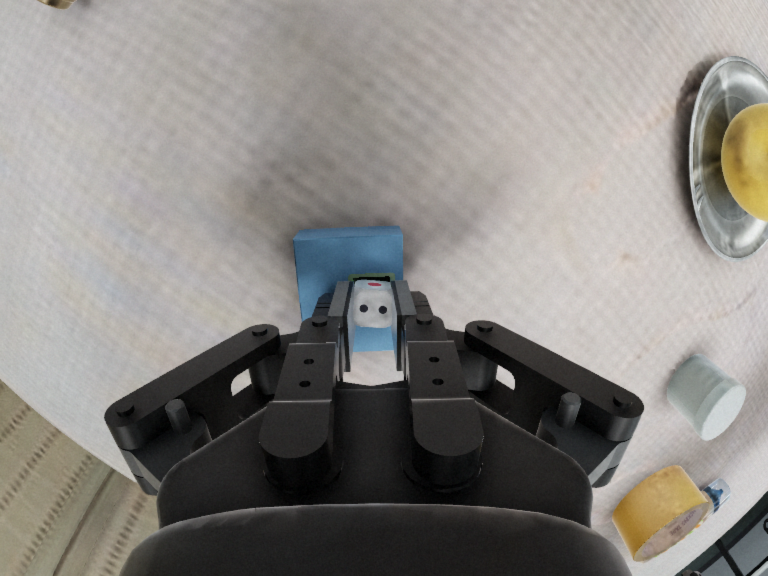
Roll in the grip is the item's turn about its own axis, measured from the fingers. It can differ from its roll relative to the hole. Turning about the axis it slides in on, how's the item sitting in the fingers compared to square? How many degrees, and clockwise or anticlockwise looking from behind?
6 degrees clockwise

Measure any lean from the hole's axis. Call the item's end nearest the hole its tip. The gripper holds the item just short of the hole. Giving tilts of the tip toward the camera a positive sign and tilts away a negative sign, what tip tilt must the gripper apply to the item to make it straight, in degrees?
+6°

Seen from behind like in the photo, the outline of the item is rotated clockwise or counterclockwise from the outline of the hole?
clockwise

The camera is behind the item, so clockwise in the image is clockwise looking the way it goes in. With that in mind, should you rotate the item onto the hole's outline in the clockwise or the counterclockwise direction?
Rotate it in the counterclockwise direction.
